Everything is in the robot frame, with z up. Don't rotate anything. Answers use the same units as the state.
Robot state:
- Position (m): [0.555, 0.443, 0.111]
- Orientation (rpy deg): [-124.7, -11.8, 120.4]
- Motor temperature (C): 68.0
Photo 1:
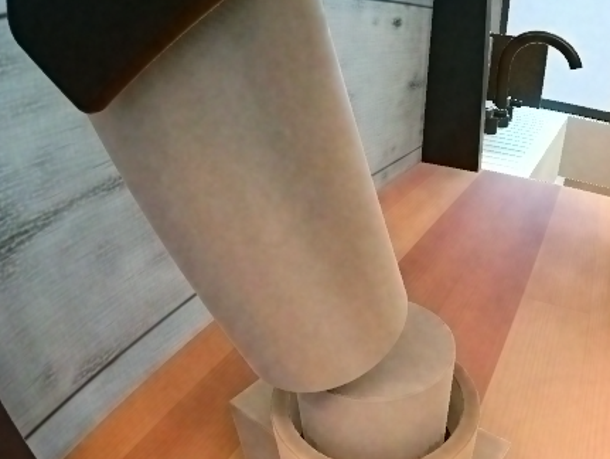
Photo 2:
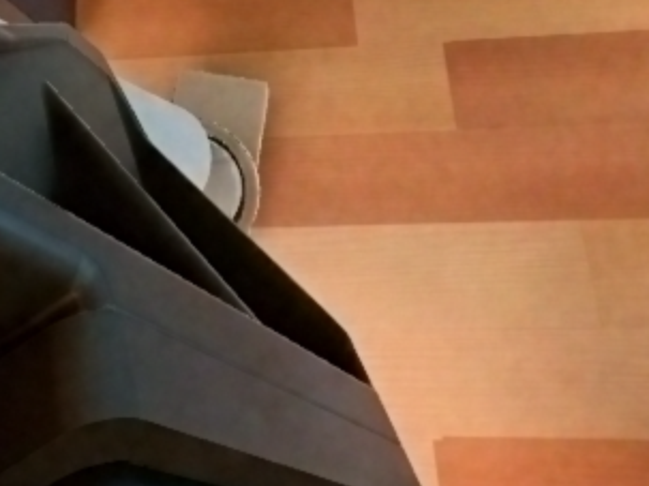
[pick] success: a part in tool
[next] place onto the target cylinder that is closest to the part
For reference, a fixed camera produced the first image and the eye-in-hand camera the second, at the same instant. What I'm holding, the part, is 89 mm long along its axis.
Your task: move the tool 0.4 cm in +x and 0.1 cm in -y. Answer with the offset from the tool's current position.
[0.004, -0.001, 0.000]
